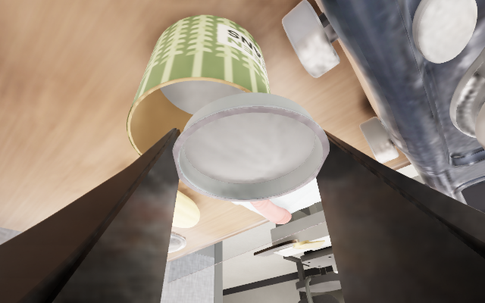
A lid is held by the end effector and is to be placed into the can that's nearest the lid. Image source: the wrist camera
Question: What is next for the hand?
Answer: Shift the lid 19.2 mm left and 2.7 mm to the near side. Then slide it straight in.
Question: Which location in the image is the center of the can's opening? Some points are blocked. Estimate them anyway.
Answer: [205, 141]
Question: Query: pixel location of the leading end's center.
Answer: [249, 146]
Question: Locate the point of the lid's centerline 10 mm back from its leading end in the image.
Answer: [251, 164]
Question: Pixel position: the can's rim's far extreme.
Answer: [210, 179]
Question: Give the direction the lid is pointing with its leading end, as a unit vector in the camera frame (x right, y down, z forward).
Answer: [-0.05, -0.78, 0.63]
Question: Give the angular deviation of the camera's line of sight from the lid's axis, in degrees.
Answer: 50°
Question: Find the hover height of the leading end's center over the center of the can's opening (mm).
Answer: 1.3 mm
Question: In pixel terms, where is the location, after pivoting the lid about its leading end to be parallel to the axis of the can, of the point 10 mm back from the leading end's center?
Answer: [251, 164]
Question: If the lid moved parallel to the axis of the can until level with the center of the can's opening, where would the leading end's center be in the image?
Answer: [249, 144]
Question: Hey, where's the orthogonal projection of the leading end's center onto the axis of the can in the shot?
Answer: [205, 143]
